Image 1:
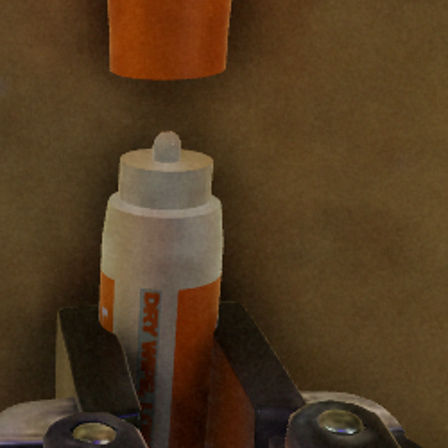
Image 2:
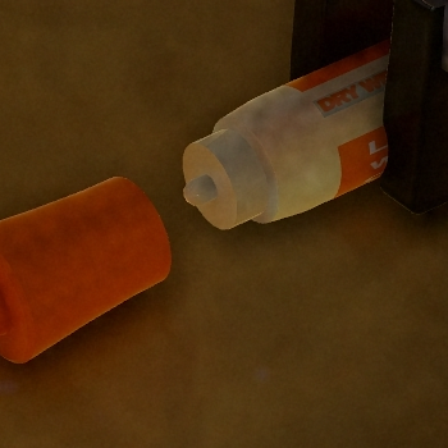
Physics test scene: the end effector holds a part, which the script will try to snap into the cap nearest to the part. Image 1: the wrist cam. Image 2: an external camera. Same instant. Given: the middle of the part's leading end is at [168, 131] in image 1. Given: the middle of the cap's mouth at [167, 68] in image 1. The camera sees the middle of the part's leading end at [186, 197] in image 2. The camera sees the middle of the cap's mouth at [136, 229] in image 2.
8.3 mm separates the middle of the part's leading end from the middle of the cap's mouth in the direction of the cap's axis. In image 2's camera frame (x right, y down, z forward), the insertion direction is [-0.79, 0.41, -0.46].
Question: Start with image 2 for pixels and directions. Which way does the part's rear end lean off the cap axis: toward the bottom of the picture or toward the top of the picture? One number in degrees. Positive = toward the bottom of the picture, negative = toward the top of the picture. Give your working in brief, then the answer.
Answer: Leading end at [186, 197]
30 mm back along its center line: [360, 118]
If it were straight, that would be at [356, 116]
The difference has a component of 4.0 px toward the bottom of the picture
At about 7.16 px/mm, that's 4.0 / 7.16 = 0.6 mm
Its rear end leans asin(0.6 / 30) = 1° that way, so its leading end points toward the top of the picture
=> 1

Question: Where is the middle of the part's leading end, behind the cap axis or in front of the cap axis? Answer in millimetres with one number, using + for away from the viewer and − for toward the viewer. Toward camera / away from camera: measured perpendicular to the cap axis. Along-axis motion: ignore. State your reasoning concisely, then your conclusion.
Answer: Image 2: leading end at [186, 197], cap at [136, 229]
Image 1: leading end at [168, 131], cap at [167, 68]
Let g be the gap along the axis, d the offset away from image 2's camera, and s the offset downward in image 2
s ≈ -1.1 mm
In image 2 it looks 7.9 mm out along the axis: 0.89 g - 0.46 d = 7.9
In image 1 it looks 0.3 mm across the axis (right is positive): 0.53 d - 0.85 s = 0.3
Solving: g = 8.3 mm, d = -1.2 mm
=> -1.2

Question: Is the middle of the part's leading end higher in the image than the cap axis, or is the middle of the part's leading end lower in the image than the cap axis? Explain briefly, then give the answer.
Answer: Leading end at [186, 197], cap at [136, 229]
Gap along the axis ≈ 8.3 mm
Pushed straight in, it lands at [136, 220]
Its miss has a component of 8.0 px toward the top of the picture
Scale that way ≈ 7.47 px/mm
Offset = 8.0 / 7.47 = 1.1 mm
=> Higher
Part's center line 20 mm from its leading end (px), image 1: [160, 268]
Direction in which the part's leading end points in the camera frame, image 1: [-0.01, -0.92, -0.40]
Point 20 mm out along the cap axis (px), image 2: [253, 173]
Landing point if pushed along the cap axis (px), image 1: [169, 70]

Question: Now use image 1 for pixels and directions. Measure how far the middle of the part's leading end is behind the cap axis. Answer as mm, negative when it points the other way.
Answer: -1.6

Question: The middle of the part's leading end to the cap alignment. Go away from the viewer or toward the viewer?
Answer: Away
